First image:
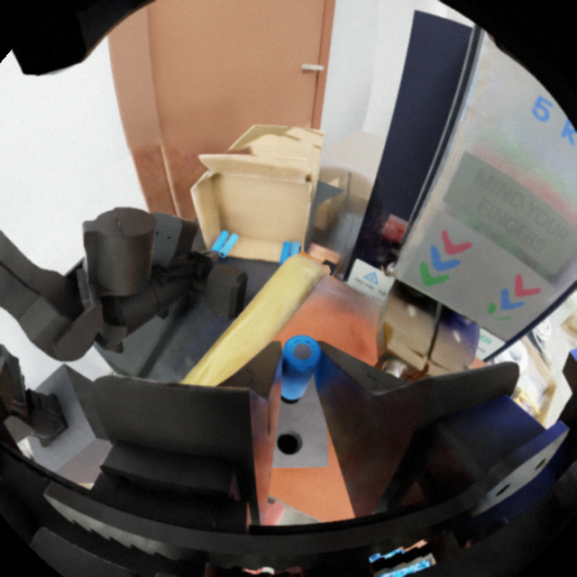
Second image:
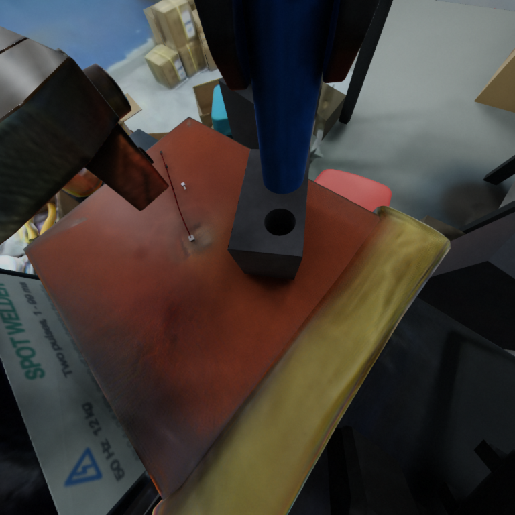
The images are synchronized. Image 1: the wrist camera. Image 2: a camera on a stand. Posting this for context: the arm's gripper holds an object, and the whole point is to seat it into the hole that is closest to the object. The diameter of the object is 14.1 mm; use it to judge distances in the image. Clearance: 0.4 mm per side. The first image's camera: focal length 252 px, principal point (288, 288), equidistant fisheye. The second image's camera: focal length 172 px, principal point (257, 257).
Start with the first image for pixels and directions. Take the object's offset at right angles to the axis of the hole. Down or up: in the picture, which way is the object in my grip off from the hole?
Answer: down
